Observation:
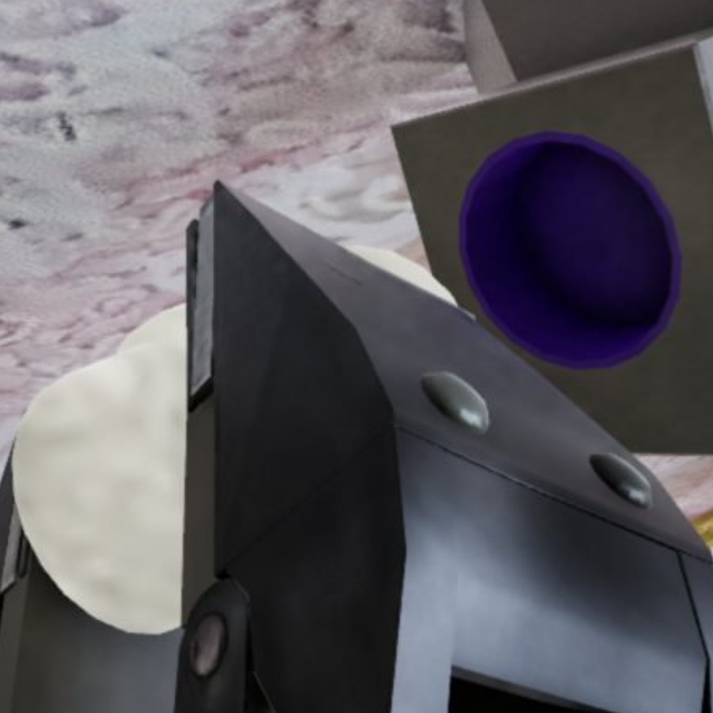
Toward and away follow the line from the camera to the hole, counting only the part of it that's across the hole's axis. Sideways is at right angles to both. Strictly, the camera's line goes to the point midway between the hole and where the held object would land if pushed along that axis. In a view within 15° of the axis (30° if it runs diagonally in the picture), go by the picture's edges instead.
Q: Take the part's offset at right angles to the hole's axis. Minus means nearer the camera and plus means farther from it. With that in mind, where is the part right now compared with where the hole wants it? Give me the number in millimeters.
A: +3.6 mm
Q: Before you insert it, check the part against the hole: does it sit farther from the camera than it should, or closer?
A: Farther
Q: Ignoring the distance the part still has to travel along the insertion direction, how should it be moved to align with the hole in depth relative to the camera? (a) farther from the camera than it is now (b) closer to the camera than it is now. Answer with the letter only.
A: b
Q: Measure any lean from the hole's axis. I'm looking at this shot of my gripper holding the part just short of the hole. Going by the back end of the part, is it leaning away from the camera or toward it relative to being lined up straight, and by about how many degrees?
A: Toward the camera, 10.8°
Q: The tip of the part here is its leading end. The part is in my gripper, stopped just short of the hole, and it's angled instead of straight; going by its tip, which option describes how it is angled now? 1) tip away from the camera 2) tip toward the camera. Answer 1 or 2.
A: 1
